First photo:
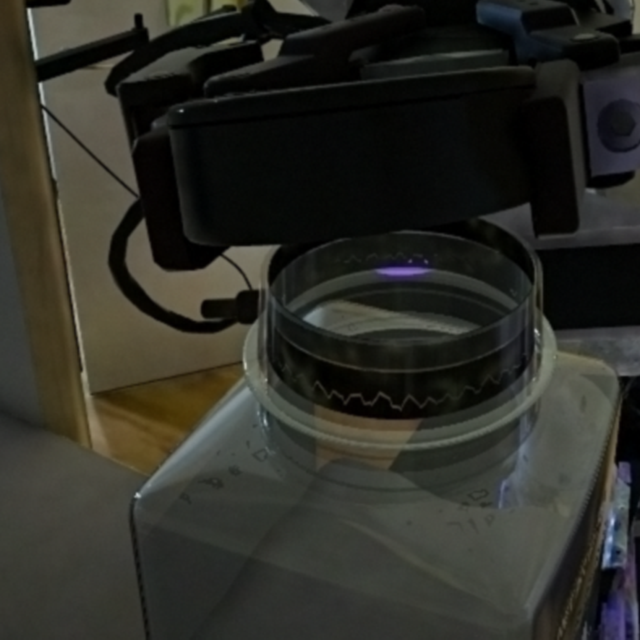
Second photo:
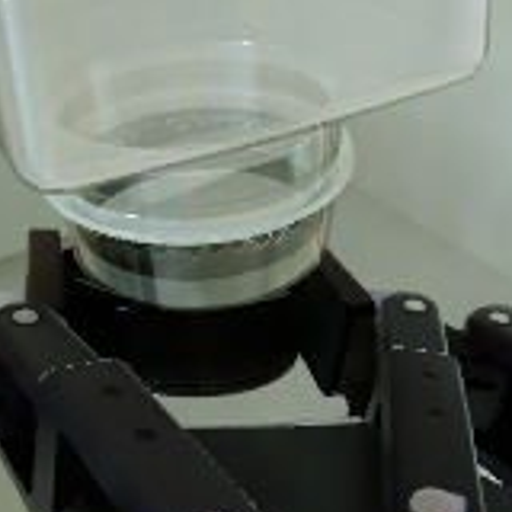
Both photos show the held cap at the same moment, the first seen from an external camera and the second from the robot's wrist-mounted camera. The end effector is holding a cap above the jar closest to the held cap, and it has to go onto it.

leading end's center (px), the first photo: (372, 210)
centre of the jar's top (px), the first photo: (403, 265)
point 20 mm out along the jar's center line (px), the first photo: (404, 161)
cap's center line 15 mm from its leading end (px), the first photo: (359, 113)
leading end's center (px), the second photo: (182, 263)
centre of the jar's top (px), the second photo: (201, 229)
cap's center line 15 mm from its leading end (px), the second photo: (177, 328)
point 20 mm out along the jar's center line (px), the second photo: (206, 310)
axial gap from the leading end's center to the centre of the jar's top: 17.8 mm
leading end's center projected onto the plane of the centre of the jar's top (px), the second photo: (177, 193)
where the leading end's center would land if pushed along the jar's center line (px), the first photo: (372, 309)
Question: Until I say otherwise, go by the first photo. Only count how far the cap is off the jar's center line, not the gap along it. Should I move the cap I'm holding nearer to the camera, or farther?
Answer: I should move it farther.
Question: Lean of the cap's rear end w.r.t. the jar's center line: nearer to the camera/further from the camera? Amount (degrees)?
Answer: further, 20°
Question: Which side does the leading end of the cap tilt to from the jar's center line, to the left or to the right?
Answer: right
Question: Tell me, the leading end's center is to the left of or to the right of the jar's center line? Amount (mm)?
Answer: left, 5.1 mm
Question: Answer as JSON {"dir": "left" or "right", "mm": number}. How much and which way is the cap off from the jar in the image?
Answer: {"dir": "left", "mm": 5.1}
